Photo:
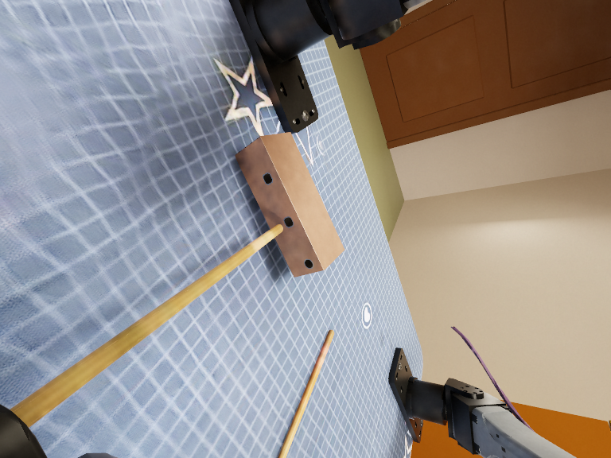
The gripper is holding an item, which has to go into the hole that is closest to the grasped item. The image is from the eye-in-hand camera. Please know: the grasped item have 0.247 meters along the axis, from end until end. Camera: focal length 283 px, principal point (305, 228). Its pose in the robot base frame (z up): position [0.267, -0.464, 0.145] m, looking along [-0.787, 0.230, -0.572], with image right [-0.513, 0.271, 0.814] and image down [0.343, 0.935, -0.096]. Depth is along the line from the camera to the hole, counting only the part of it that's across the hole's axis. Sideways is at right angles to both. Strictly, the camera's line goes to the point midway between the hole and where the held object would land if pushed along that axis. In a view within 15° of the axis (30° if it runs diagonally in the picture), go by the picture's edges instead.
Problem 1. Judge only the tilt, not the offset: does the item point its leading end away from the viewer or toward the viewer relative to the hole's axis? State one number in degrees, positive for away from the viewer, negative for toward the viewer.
16
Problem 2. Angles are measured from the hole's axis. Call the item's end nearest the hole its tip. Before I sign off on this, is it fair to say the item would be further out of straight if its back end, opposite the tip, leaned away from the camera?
No
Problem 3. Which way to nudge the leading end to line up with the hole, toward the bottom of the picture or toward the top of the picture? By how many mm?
0.4 mm up
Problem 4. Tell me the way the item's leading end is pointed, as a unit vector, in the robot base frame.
[-0.96, 0.04, -0.28]
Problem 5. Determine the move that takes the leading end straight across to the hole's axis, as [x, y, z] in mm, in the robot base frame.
[0.0, -1.0, 1.8]
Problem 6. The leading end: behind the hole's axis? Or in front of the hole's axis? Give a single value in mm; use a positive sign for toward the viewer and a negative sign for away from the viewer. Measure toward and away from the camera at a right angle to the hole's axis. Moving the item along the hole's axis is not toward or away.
-2.0
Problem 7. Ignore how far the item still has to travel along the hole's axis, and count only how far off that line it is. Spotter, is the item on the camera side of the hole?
No
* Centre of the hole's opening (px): (288, 222)
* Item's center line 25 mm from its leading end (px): (267, 236)
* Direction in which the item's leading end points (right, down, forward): [0.27, -0.26, 0.93]
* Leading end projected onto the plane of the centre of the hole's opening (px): (287, 223)
